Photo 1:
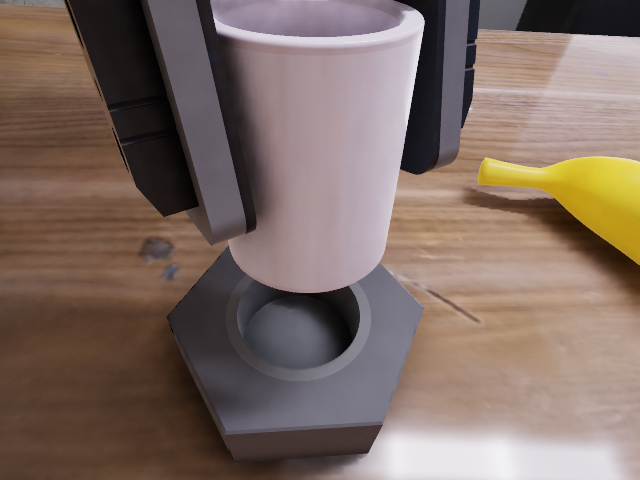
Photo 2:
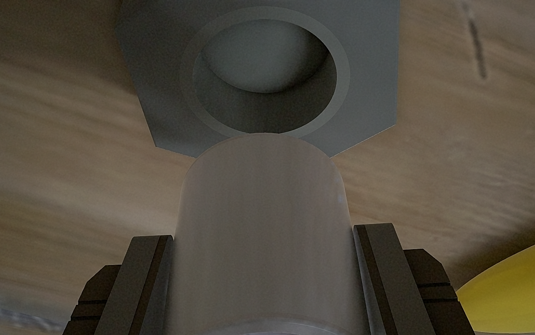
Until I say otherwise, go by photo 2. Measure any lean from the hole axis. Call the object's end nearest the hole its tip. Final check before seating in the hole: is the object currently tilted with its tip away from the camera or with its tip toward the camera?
It is tilted with its tip 7° away from the camera.
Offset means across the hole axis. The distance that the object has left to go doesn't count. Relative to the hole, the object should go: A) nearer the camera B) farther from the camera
A
